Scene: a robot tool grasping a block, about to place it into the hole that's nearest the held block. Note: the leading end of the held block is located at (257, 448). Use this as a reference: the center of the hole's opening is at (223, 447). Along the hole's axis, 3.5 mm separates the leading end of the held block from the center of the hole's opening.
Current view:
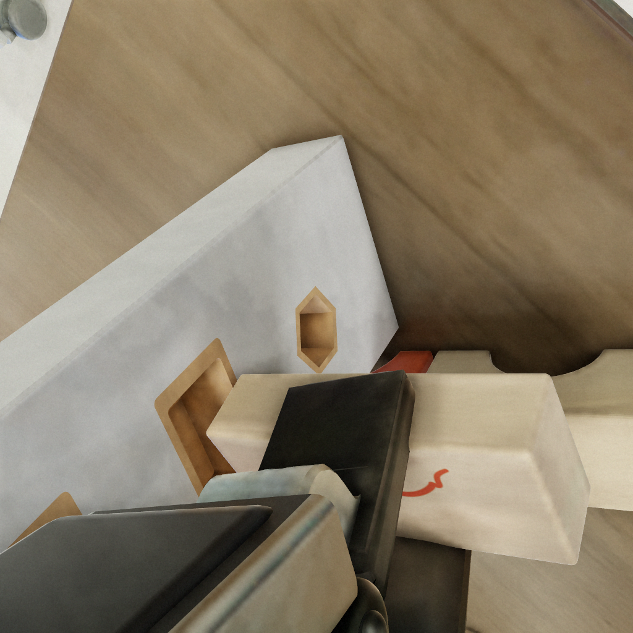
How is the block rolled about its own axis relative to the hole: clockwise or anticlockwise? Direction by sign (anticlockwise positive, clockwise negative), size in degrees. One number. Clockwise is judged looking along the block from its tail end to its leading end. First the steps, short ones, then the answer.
Across its leading end, its midline runs from (240, 480) to (273, 419)
Matched to the hole, that would run from (236, 474) to (276, 425)
So it's rolled about 12° anticlockwise
Final answer: 12
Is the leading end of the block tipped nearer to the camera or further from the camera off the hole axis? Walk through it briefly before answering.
If it were straight, the block would be seen about 54° from end-on
It's seen about 50° from end-on
Its tail end leans 54 - 50 = 4° nearer to the camera, so its leading end points further from the camera
Final answer: Further
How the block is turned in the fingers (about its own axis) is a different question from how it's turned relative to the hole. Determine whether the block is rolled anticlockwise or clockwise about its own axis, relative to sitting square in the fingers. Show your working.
Across its leading end, its midline runs from (240, 480) to (273, 419)
Square in the fingers, that would run from (239, 478) to (274, 420)
So it's rolled about 3° anticlockwise
Final answer: Anticlockwise
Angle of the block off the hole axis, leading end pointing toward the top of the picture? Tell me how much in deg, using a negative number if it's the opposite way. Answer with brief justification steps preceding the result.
Leading end at (257, 448)
50 mm back along its center line: (499, 466)
If it were straight, that would be at (506, 465)
The difference has a component of 1.9 px toward the bottom of the picture
At about 6.33 px/mm, that's 1.9 / 6.33 = 0.3 mm
Its tail end leans asin(0.3 / 50) = 0° that way
Final answer: 0
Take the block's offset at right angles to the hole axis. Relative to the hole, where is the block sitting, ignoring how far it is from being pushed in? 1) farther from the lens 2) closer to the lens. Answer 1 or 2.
1
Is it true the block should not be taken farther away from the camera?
Yes
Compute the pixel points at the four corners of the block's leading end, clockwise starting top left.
(240, 372), (303, 461), (273, 522), (202, 433)
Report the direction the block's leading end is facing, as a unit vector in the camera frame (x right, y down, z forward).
[-0.82, 0.05, 0.57]
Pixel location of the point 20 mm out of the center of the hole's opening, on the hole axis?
(311, 453)
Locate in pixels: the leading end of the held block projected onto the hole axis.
(237, 448)
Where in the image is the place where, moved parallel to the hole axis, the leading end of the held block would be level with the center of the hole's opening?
(243, 447)
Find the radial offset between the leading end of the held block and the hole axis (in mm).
6.4 mm
